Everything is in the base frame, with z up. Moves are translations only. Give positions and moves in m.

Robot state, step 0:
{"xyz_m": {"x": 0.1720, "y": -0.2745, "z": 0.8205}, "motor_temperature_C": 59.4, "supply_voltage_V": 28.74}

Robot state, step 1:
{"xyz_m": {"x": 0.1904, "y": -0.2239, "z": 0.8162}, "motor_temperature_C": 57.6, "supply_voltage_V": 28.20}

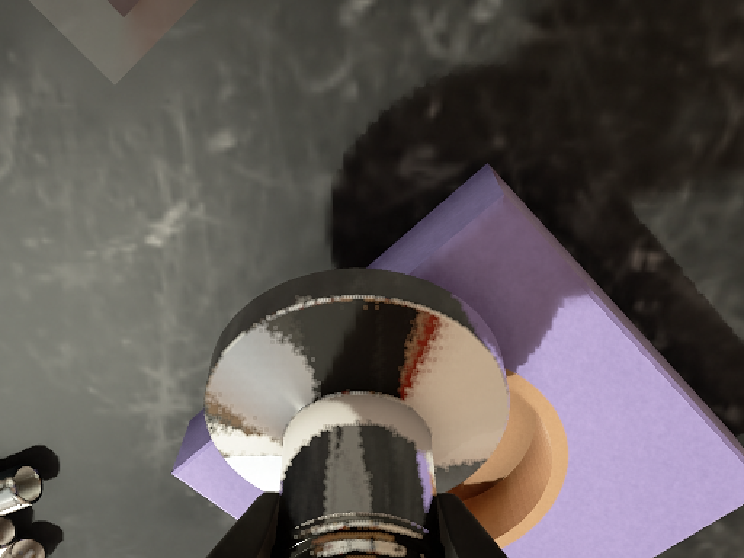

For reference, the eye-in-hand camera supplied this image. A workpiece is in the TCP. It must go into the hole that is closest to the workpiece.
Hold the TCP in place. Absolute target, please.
{"x": 0.1904, "y": -0.2239, "z": 0.8162}

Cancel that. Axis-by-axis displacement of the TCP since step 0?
{"x": 0.0184, "y": 0.0506, "z": -0.0043}

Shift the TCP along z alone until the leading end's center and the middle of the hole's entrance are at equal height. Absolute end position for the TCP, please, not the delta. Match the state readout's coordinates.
{"x": 0.1904, "y": -0.2239, "z": 0.8003}
